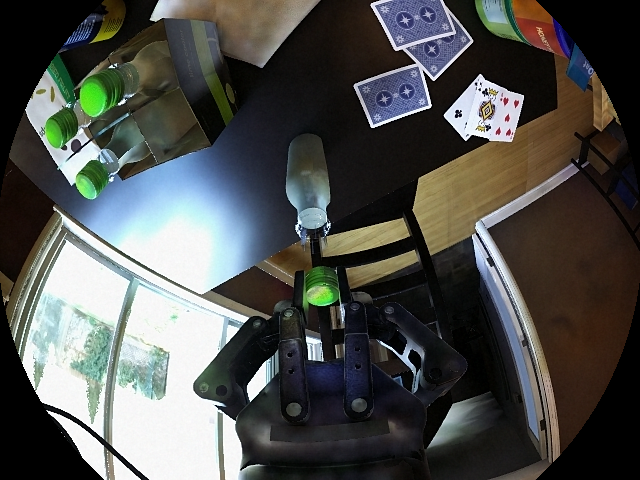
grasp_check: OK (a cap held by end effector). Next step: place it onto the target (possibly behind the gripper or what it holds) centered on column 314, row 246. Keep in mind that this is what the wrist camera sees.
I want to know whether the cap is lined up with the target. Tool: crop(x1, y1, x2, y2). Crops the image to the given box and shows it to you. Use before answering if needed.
crop(260, 220, 360, 320)
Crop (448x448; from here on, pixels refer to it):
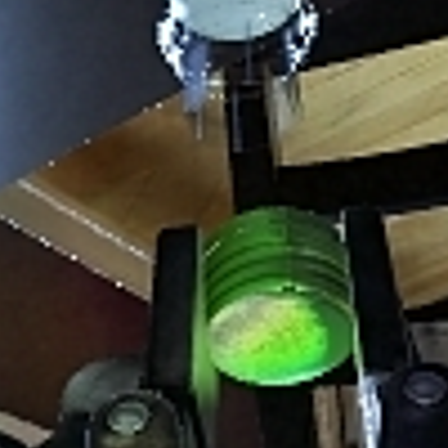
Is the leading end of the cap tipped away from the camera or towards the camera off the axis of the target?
Away
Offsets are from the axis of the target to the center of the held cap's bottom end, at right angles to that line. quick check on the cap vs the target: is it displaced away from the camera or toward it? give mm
away from the camera, 12.4 mm
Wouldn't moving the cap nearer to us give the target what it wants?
Yes
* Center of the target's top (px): (244, 118)
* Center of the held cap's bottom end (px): (273, 259)
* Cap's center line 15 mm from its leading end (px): (280, 329)
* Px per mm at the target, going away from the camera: 3.6
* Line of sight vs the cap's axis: 49 deg
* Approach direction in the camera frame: [-0.08, -0.76, 0.65]
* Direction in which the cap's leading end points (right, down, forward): [-0.07, -0.62, 0.78]
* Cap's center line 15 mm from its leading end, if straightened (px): (280, 338)
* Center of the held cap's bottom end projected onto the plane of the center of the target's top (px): (264, 159)
